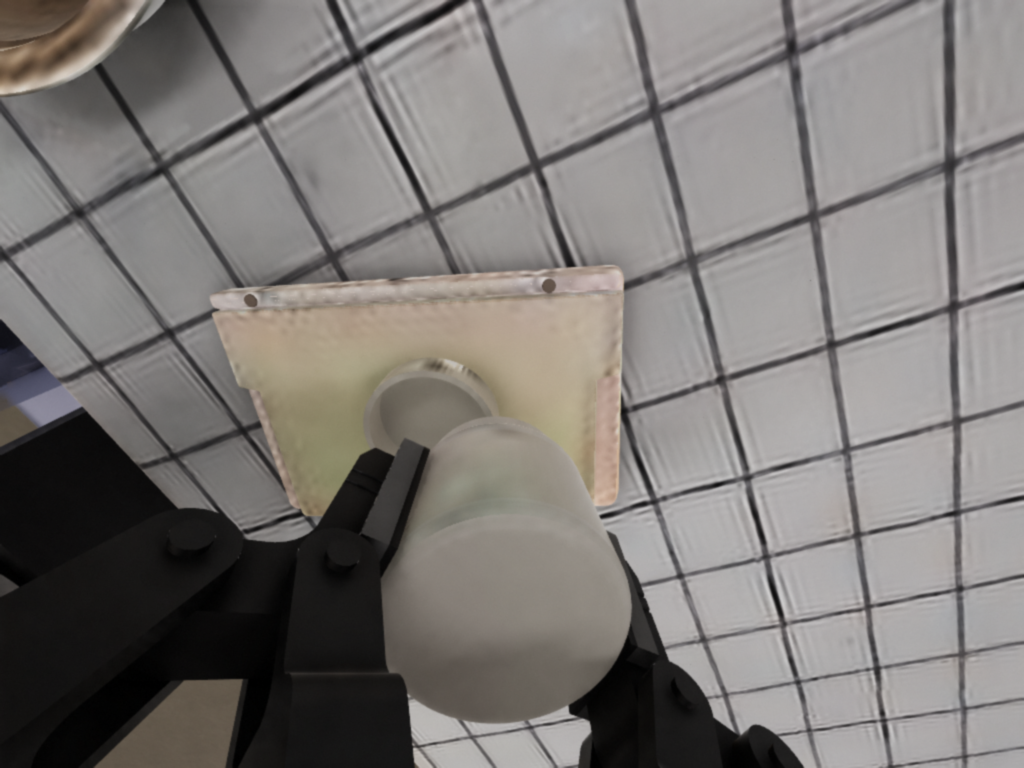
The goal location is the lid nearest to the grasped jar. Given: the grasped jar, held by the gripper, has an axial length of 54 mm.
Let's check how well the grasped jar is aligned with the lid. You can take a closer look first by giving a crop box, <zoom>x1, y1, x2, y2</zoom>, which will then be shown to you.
<zoom>350, 278, 840, 768</zoom>
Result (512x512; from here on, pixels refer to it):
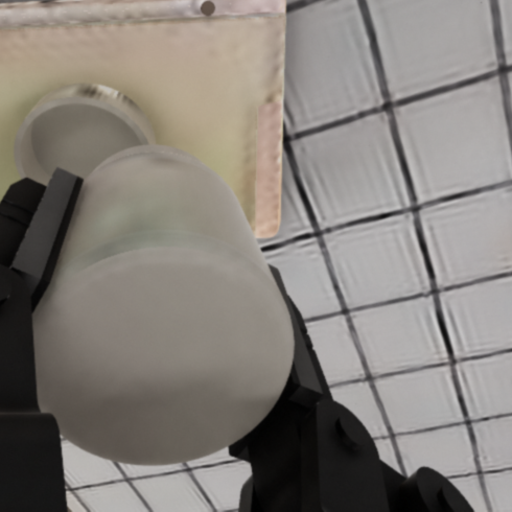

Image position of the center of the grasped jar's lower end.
[151, 214]

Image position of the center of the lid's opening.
[83, 161]

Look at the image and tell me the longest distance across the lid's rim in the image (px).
128

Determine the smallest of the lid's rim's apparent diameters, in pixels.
107

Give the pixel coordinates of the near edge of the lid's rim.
[96, 105]

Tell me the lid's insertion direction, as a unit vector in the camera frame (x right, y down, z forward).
[0.06, -0.42, 0.91]

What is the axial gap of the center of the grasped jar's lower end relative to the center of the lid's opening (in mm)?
25.5

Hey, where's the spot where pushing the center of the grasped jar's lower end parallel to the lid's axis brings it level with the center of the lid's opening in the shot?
[158, 166]

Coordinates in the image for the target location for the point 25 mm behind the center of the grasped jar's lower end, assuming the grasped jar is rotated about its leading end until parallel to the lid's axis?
[142, 281]

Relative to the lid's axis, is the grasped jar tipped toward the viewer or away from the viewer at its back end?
toward

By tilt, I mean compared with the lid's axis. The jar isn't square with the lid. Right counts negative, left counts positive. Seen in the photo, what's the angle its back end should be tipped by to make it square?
4.2°

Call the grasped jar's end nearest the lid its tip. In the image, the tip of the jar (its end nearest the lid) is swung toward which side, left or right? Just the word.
left
